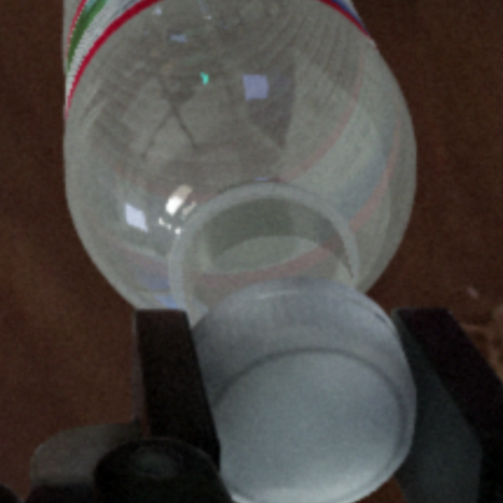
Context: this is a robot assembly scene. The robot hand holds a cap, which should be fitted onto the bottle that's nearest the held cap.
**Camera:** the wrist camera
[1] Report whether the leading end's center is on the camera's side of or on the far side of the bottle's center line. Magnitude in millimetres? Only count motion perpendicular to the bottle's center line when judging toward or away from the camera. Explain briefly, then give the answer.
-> Leading end at (289, 371), bottle at (273, 307)
Gap along the axis ≈ 27.3 mm
Pushed straight on, it lands at (262, 262)
Its miss has a component of 47.0 px towards the camera
Scale that way ≈ 5.83 px/mm
Offset = 47.0 / 5.83 = 8.1 mm
Final answer: camera's side, 8.1 mm
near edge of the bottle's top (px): (256, 236)
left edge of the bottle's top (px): (191, 326)
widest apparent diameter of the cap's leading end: 228 px
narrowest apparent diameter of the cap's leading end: 184 px
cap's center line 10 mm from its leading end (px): (302, 421)
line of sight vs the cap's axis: 37°
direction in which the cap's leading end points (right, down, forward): [-0.03, -0.44, 0.90]
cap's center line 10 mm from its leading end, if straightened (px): (301, 420)
